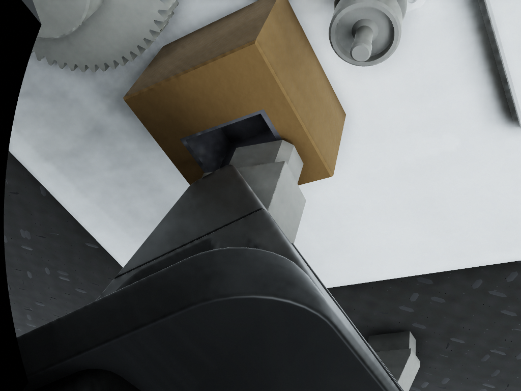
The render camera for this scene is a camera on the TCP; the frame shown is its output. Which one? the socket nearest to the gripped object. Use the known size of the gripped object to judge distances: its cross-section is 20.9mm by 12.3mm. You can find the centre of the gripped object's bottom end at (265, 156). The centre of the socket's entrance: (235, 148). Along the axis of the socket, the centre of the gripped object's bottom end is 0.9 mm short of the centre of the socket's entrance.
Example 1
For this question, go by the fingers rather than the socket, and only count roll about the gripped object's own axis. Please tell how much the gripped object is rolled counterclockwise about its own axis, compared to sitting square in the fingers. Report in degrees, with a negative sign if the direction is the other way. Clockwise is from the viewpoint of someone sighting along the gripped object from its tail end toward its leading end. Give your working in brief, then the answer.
Across its leading end, its midline runs from (236, 161) to (297, 151)
Square in the fingers, that would run from (238, 163) to (295, 148)
So it's rolled about 6° clockwise
So: -6
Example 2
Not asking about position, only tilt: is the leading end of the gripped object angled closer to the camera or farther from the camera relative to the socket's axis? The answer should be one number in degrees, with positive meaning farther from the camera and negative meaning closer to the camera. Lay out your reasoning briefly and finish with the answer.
Leading end at (265, 156)
10 mm back along its center line: (254, 186)
If it were straight, that would be at (255, 184)
The difference has a component of 2.8 px farther from the camera
At about 3.17 px/mm, that's 2.8 / 3.17 = 0.9 mm
Its tail end leans asin(0.9 / 10) = 5° that way, so its leading end points closer to the camera
So: -5
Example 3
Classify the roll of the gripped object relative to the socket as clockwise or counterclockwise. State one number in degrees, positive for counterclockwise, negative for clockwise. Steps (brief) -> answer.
Across its leading end, its midline runs from (236, 161) to (297, 151)
Matched to the socket, that would run from (238, 163) to (295, 149)
So it's rolled about 6° clockwise
So: -6
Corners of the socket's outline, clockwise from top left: (185, 140), (260, 113), (287, 157), (214, 179)
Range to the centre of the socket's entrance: 12.5 cm
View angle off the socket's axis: 42°
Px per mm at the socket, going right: 4.2
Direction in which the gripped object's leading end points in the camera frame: [0.27, -0.72, 0.64]
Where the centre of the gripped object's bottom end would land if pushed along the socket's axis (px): (266, 154)
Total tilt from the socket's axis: 5°
